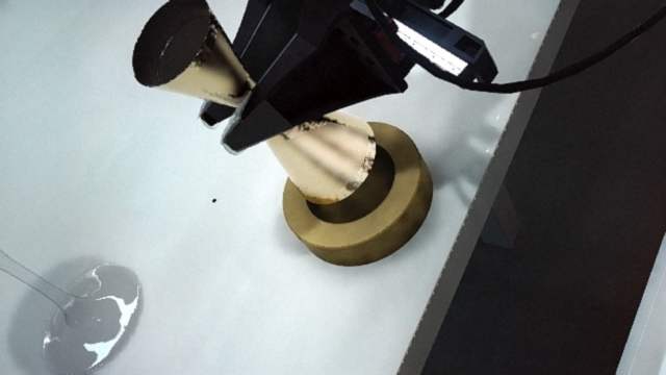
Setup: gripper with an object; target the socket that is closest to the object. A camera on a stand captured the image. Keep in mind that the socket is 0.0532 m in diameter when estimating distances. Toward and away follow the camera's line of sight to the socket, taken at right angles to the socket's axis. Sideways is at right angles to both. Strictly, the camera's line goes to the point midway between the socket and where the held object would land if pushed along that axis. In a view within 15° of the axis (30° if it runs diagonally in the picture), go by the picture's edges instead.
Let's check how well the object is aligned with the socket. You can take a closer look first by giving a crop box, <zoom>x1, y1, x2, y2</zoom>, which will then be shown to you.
<zoom>100, 0, 440, 340</zoom>
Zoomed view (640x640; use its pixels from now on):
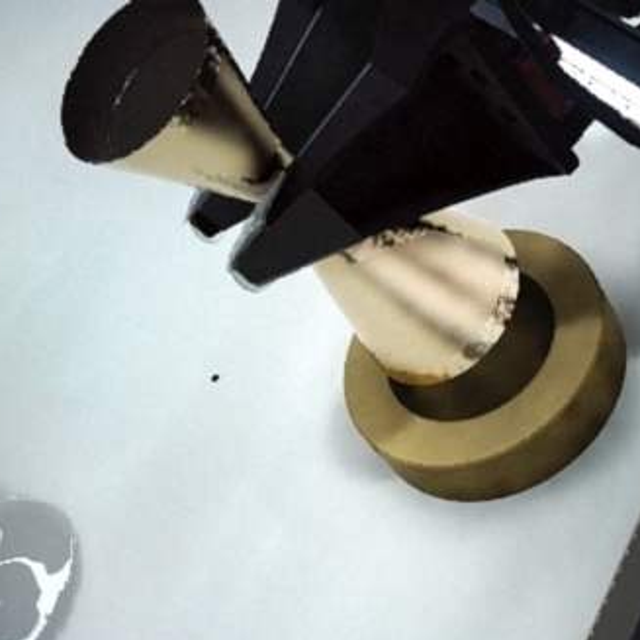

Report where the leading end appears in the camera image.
[438, 298]

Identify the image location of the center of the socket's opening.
[468, 342]

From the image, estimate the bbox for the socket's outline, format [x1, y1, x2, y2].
[386, 267, 555, 421]

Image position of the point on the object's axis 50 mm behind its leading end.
[334, 221]

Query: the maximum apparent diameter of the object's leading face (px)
185 px

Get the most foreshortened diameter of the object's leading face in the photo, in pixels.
137 px

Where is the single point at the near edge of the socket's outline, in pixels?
[510, 400]

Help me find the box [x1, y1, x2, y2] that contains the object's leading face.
[363, 215, 518, 385]

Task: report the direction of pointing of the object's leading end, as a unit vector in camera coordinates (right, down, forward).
[0.54, 0.36, 0.76]

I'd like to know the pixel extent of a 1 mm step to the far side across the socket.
2.6

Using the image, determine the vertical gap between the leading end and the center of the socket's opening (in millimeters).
15.4 mm

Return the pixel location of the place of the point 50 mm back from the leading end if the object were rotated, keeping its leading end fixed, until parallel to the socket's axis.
[360, 188]

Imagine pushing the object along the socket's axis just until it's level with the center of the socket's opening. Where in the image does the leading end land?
[460, 328]

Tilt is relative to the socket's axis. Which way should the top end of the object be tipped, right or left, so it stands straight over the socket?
It should be tipped right.

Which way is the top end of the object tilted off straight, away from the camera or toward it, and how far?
Toward the camera, 4 degrees

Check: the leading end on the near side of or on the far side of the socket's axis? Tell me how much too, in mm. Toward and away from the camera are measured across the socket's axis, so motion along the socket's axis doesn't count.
Far side, 6.4 mm
